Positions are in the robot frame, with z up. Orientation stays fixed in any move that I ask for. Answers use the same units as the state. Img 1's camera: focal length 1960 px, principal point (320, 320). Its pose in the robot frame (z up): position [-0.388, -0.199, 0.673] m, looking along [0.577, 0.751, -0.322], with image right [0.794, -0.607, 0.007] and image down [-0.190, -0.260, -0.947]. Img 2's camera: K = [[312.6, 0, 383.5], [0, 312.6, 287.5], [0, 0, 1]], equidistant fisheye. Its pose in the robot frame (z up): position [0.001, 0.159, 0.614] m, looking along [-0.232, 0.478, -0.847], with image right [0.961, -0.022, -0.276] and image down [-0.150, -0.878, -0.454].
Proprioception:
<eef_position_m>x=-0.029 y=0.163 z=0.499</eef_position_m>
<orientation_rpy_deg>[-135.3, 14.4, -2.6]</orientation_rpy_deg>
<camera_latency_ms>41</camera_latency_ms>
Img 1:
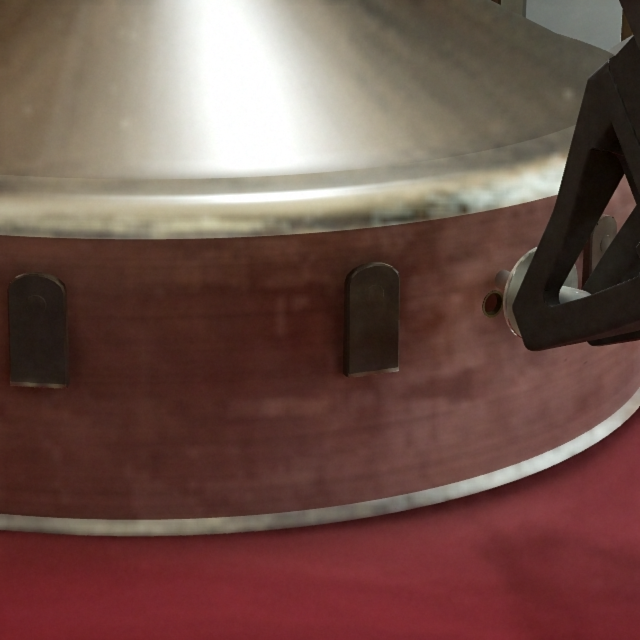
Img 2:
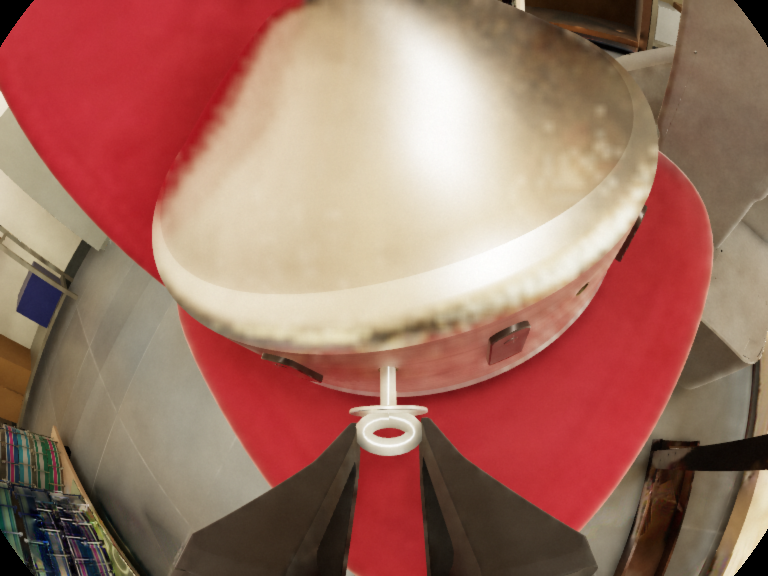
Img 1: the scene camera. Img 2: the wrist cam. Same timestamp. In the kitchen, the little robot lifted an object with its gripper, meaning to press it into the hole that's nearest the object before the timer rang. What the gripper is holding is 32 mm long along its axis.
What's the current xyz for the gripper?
x=-0.029 y=0.163 z=0.499
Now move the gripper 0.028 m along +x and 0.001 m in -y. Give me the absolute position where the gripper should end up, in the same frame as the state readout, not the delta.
x=-0.001 y=0.162 z=0.499
